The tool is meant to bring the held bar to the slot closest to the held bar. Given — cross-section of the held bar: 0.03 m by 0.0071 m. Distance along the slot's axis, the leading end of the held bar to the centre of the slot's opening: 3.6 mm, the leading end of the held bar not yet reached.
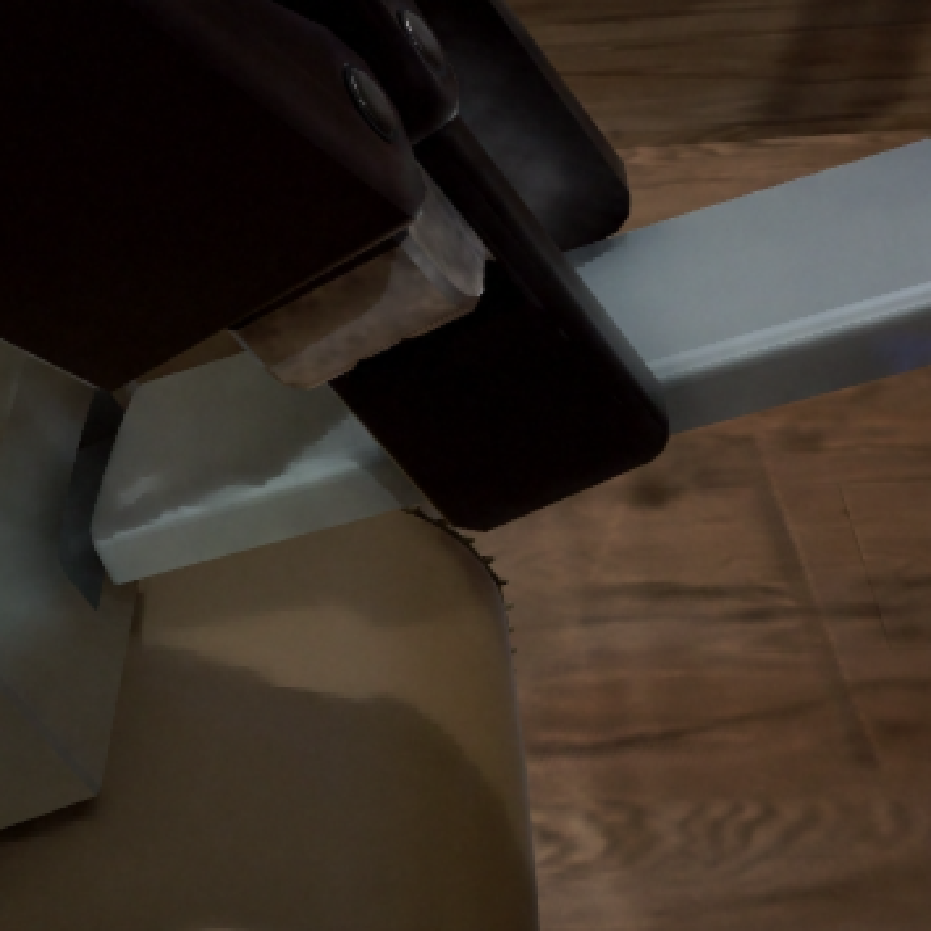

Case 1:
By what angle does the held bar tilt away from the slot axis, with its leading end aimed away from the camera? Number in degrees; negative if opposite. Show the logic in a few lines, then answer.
If it were straight, the held bar would be seen about 64° from end-on
It's seen about 69° from end-on
Its tail end leans 69 - 64 = 5° further from the camera, so its leading end points nearer to the camera
Final answer: -5
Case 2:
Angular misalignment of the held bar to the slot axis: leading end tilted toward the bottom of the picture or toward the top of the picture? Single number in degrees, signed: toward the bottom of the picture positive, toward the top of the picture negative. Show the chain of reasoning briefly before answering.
Leading end at (120, 475)
50 mm back along its center line: (595, 335)
If it were straight, that would be at (567, 279)
The difference has a component of 63.2 px toward the bottom of the picture
At about 10.72 px/mm, that's 63.2 / 10.72 = 5.9 mm
Its tail end leans asin(5.9 / 50) = 7° that way, so its leading end points toward the top of the picture
Final answer: -7
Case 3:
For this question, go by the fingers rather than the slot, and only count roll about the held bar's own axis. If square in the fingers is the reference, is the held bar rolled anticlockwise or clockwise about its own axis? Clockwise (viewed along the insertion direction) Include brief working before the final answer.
Across its leading end, its midline runs from (106, 447) to (134, 502)
Square in the fingers, that would run from (105, 450) to (135, 499)
So it's rolled about 9° clockwise
Final answer: Clockwise
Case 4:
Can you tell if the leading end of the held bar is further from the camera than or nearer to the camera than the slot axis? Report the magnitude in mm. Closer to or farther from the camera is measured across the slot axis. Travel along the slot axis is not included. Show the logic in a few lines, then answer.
Leading end at (120, 475), slot at (96, 487)
Gap along the axis ≈ 3.6 mm
Pushed straight in, it lands at (92, 487)
Its miss has a component of 3.7 px nearer to the camera
Scale that way ≈ 4.26 px/mm
Offset = 3.7 / 4.26 = 0.9 mm
Final answer: Nearer, 0.9 mm
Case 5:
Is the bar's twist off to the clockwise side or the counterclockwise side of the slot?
clockwise
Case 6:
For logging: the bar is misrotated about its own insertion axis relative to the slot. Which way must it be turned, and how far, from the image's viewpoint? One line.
counterclockwise 6 degrees
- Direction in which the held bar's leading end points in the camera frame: [-0.89, 0.26, 0.37]
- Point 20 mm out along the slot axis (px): (259, 415)
